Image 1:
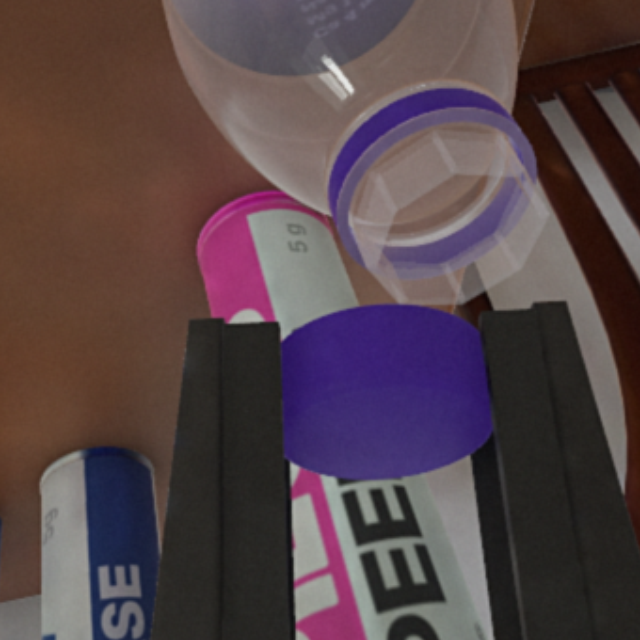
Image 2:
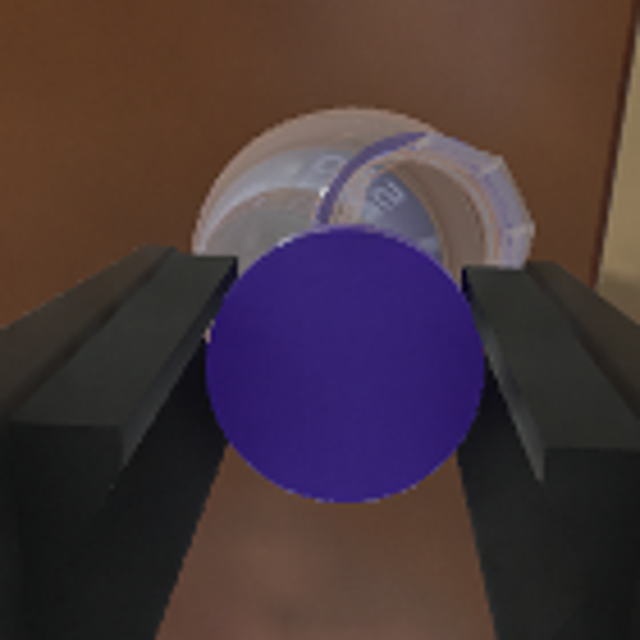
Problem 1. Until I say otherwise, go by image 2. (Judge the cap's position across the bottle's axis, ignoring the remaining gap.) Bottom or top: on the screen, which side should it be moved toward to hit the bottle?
top
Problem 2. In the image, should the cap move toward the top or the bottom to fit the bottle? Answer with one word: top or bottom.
top
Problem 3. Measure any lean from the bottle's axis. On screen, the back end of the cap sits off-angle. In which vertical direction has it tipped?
Down
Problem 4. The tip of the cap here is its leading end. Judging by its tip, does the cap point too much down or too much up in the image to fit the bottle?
up
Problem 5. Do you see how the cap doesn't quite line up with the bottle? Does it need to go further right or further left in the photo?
It needs to go further right.
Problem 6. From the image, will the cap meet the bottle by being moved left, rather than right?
No
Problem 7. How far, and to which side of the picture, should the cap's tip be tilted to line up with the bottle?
12° to the left
